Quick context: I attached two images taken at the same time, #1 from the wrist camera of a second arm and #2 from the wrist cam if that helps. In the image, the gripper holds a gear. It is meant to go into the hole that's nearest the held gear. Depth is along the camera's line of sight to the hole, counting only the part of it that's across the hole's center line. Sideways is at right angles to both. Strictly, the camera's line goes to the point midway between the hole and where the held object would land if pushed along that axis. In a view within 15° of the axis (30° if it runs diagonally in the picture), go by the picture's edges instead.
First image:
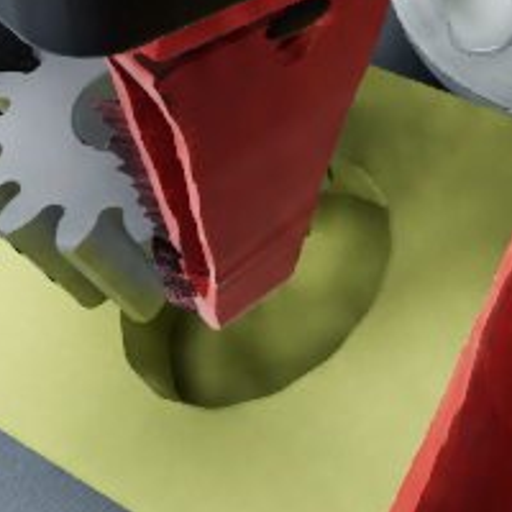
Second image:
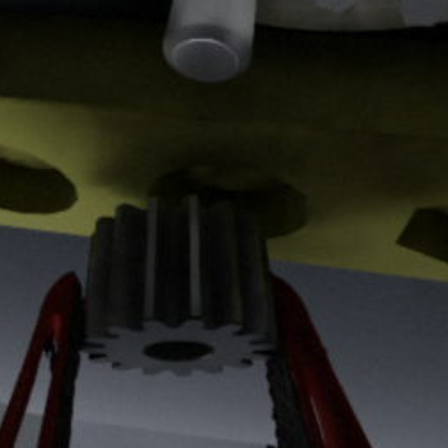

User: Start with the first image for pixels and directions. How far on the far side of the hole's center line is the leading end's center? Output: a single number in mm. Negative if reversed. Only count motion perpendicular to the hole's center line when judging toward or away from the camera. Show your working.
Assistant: The first image: leading end at (195, 188), hole at (259, 266)
The second image: leading end at (178, 235), hole at (228, 206)
Let g be the gap along the axis, d the offset away from the first image's camera, and s the offset to the right in the first image
s ≈ 1.4 mm
In the first image it looks 16.2 mm out along the axis: 0.59 g + 0.81 d - 0.01 s = 16.2
In the second image it looks 8.4 mm out along the axis: 0.91 g - 0.09 d - 0.41 s = 8.4
Solving: g = 11.0 mm, d = 12.0 mm
Answer: 12.0
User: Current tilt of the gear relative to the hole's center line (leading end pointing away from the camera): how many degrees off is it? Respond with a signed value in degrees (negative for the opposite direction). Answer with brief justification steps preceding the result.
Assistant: If it were straight, the gear would be seen about 42° from end-on
It's seen about 34° from end-on
Its back end leans 42 - 34 = 8° towards the camera, so its leading end points away from the camera
Answer: 8
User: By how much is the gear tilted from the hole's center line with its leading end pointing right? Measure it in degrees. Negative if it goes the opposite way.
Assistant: -5
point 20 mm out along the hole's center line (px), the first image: (201, 209)
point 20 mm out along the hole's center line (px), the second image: (220, 285)
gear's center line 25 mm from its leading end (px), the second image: (178, 348)
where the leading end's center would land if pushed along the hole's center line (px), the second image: (184, 194)
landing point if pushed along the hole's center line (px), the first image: (225, 219)
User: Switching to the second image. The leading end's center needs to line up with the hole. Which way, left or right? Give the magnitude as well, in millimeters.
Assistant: right, 11.7 mm
